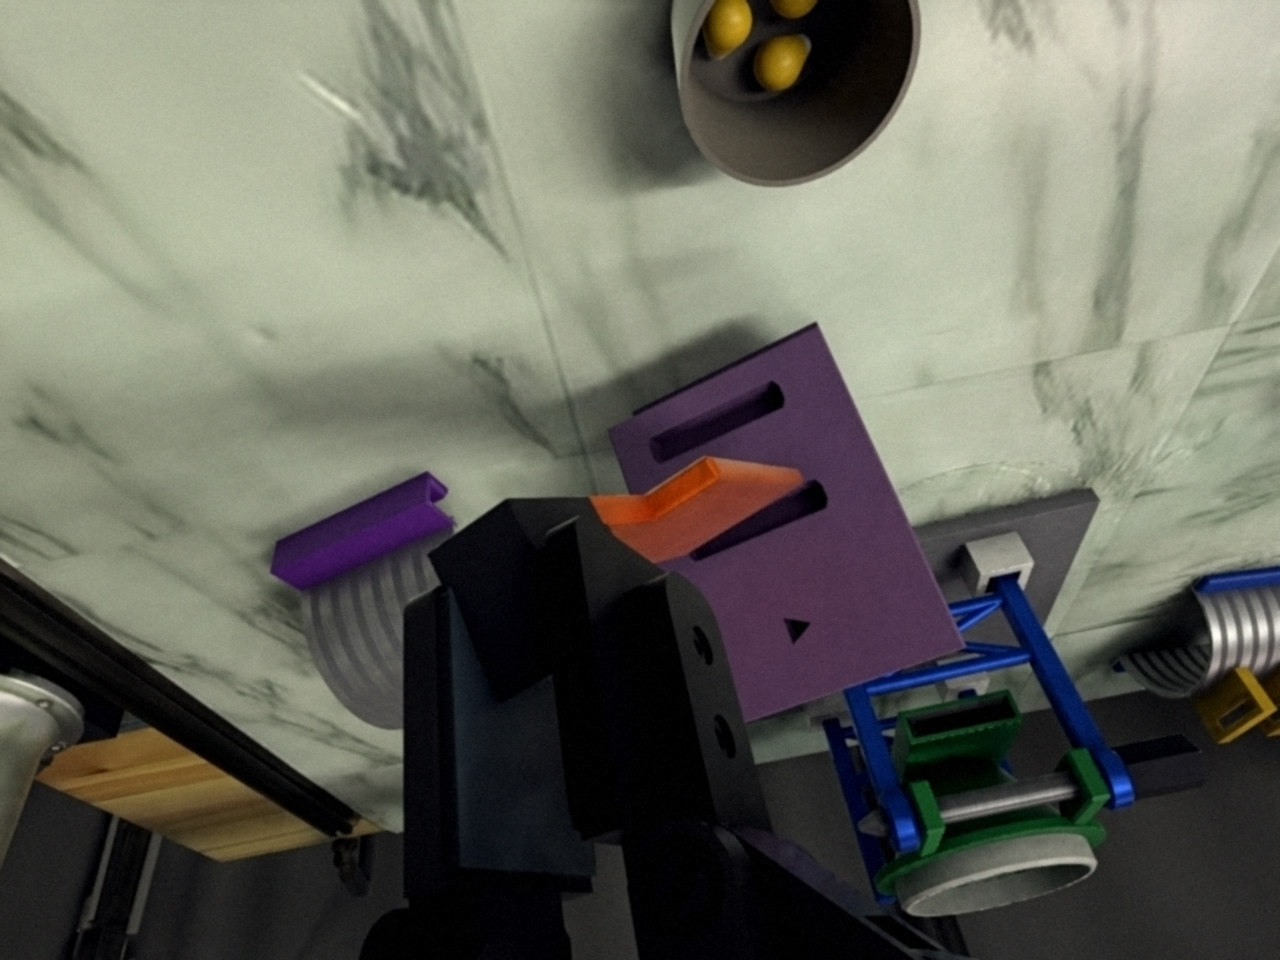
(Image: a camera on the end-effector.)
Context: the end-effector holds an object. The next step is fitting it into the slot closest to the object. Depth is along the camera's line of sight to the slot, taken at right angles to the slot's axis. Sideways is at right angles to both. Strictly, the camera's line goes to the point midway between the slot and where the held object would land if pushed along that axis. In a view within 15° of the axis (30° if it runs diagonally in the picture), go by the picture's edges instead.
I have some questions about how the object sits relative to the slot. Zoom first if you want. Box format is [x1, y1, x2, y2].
[440, 90, 890, 540]
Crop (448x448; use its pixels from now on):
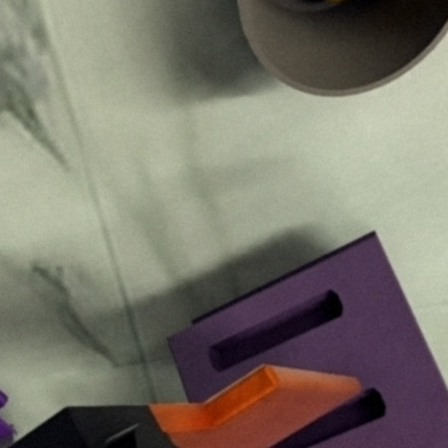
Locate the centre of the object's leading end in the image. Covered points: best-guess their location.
x=296, y=420
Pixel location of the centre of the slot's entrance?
x=311, y=429
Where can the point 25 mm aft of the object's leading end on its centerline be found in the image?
x=276, y=423
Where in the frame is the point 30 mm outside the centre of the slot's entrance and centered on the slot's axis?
x=289, y=417
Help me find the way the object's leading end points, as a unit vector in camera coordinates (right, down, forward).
[0.36, 0.01, 0.93]
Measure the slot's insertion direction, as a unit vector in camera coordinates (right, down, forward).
[0.38, 0.17, 0.91]
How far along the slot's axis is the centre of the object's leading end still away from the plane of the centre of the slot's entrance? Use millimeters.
20.0 mm
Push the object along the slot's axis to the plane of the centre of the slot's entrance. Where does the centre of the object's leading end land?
x=311, y=428
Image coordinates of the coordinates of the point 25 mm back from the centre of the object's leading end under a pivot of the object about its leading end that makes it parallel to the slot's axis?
x=274, y=409
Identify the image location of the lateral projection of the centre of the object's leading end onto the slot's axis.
x=297, y=421
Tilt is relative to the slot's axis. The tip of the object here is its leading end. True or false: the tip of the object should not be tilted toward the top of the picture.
True
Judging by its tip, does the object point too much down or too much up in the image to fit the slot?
up
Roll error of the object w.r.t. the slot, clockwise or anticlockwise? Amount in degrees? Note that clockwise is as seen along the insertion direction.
8° anticlockwise
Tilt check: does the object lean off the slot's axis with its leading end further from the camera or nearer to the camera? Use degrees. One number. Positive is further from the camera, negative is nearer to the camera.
5
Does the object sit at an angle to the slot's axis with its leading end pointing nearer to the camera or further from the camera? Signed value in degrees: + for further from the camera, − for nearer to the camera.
5
